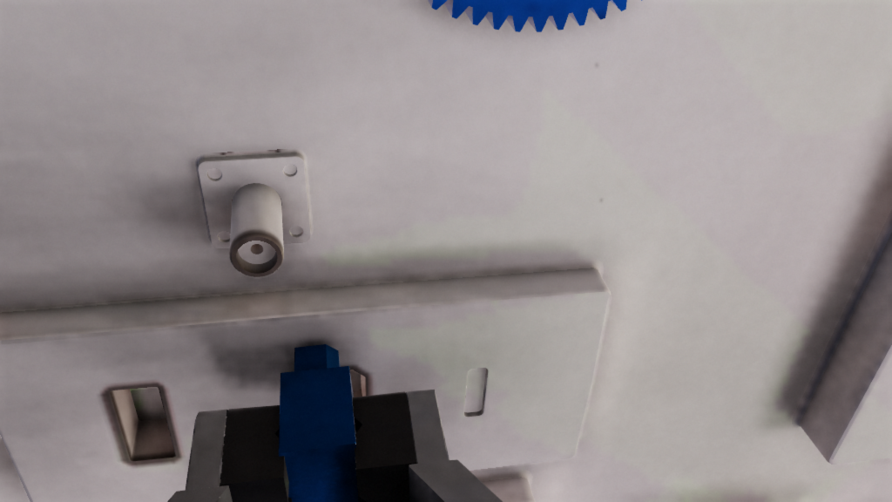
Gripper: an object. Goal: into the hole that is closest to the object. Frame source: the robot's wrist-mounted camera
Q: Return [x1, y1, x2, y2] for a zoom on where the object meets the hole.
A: [170, 142, 530, 502]
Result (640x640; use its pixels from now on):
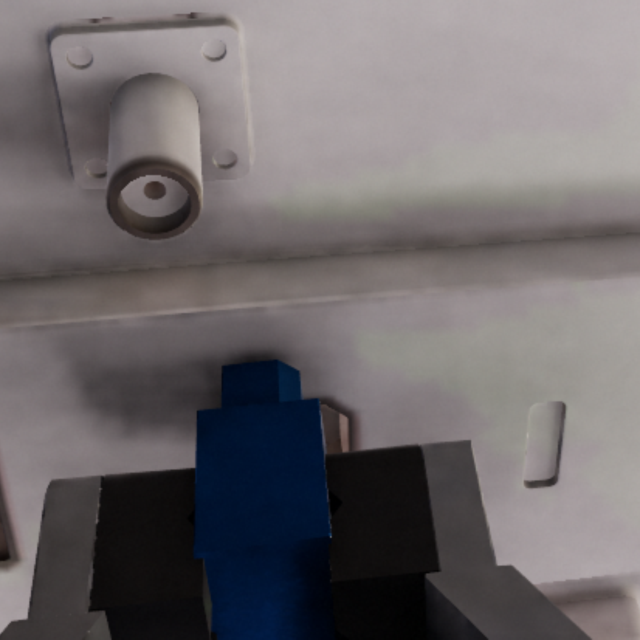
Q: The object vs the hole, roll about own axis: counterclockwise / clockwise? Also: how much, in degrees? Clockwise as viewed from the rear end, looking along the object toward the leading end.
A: counterclockwise, 3°
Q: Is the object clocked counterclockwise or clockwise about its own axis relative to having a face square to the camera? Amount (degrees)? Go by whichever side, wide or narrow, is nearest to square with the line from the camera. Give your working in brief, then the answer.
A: Across its leading end, its midline runs from (231, 421) to (305, 412)
Square to the camera, that would run from (230, 419) to (305, 414)
So it's rolled about 5° counterclockwise
=> counterclockwise, 5°
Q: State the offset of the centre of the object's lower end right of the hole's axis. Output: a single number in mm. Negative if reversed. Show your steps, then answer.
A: Leading end at (268, 416), hole at (299, 470)
Gap along the axis ≈ 1.5 mm
Pushed straight in, it lands at (267, 406)
Its miss has a component of 26.8 px left
Scale that way ≈ 9.18 px/mm
Offset = 26.8 / 9.18 = 2.9 mm
=> -2.9
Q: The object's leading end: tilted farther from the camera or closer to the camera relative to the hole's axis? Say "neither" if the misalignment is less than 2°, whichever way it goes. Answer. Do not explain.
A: neither
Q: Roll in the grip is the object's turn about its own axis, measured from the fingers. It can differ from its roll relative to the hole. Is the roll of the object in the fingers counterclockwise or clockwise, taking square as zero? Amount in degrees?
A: counterclockwise, 2°
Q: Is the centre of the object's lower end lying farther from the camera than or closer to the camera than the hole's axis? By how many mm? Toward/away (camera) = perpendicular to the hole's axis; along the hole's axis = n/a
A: closer, 10.5 mm
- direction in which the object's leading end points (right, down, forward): [-0.16, -0.59, 0.79]
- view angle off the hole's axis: 48°
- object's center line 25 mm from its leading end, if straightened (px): (280, 610)
